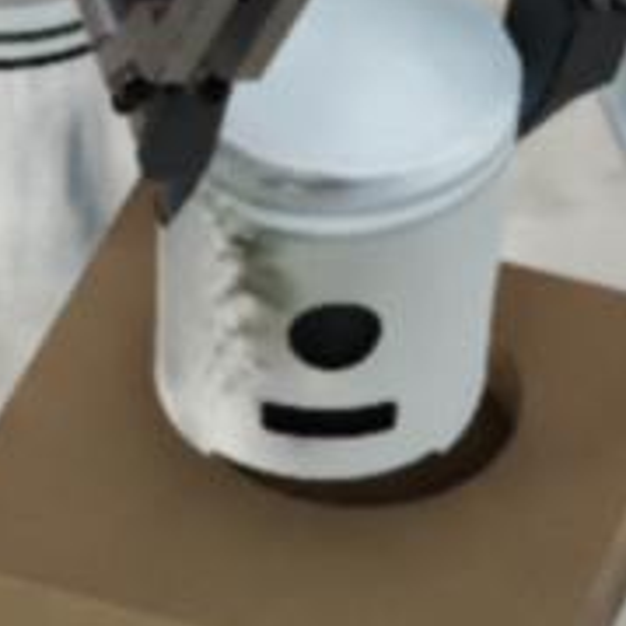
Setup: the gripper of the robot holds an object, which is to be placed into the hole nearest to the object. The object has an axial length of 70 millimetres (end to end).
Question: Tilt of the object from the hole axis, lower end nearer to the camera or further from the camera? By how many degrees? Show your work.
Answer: Lower end at (318, 374)
50 mm back along its center line: (335, 148)
If it were straight, that would be at (328, 146)
The difference has a component of 1.9 px nearer to the camera
At about 3.88 px/mm, that's 1.9 / 3.88 = 0.5 mm
Its top leans asin(0.5 / 50) = 1° that way, so its lower end points further from the camera
Answer: Further, 1°

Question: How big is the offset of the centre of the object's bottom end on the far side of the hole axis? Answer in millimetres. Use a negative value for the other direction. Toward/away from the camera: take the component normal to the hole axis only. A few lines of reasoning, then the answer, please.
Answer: Lower end at (318, 374), hole at (356, 391)
Gap along the axis ≈ 9.5 mm
Pushed straight in, it lands at (316, 416)
Its miss has a component of 26.9 px nearer to the camera
Scale that way ≈ 3.9 px/mm
Offset = 26.9 / 3.9 = 6.9 mm
Answer: -6.9

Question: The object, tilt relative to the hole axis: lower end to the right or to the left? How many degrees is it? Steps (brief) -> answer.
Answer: Lower end at (318, 374)
50 mm back along its center line: (335, 148)
If it were straight, that would be at (328, 146)
The difference has a component of 7.2 px to the right
At about 6.13 px/mm, that's 7.2 / 6.13 = 1.2 mm
Its top leans asin(1.2 / 50) = 1° that way, so its lower end points to the left
Answer: Left, 1°
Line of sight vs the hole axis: 48°
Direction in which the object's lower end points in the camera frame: [-0.01, 0.73, 0.69]
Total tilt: 1°
